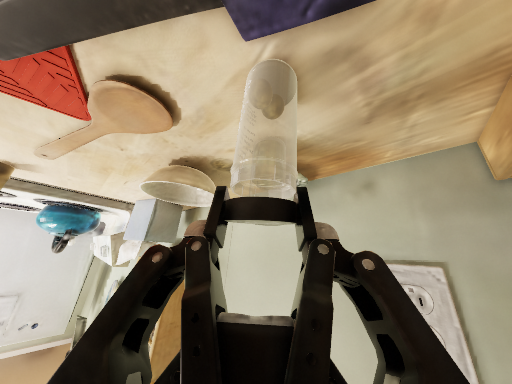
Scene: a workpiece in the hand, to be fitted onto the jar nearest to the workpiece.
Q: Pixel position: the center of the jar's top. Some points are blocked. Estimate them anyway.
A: [262, 192]
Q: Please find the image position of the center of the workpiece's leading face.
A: [261, 203]
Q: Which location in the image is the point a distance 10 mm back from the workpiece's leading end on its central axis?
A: [260, 217]
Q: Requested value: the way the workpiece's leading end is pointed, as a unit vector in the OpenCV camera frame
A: [0.04, -0.97, 0.24]
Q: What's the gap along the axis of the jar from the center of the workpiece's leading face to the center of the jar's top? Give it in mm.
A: 5.7 mm
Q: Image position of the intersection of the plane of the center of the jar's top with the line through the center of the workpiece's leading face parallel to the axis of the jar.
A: [261, 196]
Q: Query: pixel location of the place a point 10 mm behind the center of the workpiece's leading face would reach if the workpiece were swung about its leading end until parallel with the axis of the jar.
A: [260, 217]
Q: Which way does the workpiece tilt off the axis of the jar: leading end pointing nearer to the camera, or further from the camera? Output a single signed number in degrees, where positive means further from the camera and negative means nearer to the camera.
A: -7
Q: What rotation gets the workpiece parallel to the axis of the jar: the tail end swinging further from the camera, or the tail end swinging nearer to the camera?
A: nearer
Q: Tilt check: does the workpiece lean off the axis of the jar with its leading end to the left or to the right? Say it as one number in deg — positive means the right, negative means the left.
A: -1
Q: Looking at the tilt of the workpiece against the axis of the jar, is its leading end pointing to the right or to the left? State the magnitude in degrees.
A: left, 1°
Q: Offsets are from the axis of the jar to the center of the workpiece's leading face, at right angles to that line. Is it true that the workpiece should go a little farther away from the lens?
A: No
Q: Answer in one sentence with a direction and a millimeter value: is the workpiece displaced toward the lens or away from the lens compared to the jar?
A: It is displaced 8.3 mm away from the lens.
